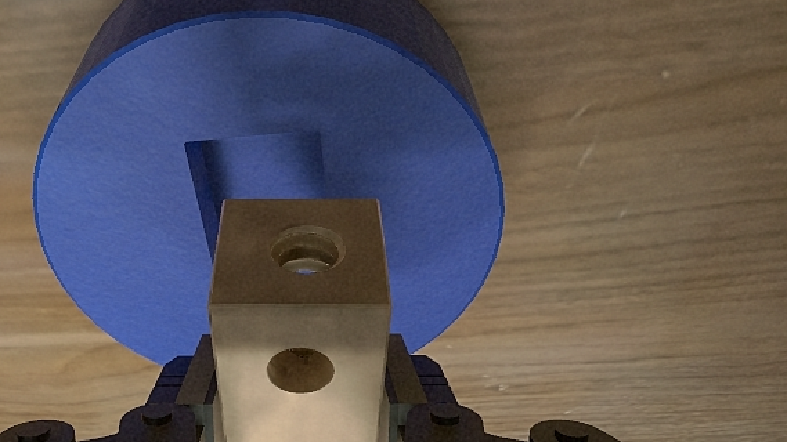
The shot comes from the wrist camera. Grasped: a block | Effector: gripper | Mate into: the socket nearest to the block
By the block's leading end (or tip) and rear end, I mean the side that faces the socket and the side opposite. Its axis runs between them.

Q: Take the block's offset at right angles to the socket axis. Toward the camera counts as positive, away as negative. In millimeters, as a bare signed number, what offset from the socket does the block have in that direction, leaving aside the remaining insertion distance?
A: 10.4
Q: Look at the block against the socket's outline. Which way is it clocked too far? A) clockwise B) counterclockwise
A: A
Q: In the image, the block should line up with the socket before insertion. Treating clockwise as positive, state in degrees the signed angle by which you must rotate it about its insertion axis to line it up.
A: -5°
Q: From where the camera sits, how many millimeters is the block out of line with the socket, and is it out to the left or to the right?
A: 8.5 mm, to the right
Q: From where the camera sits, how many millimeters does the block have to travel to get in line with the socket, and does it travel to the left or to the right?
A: 8.5 mm, to the left
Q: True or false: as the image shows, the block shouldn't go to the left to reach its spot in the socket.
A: False
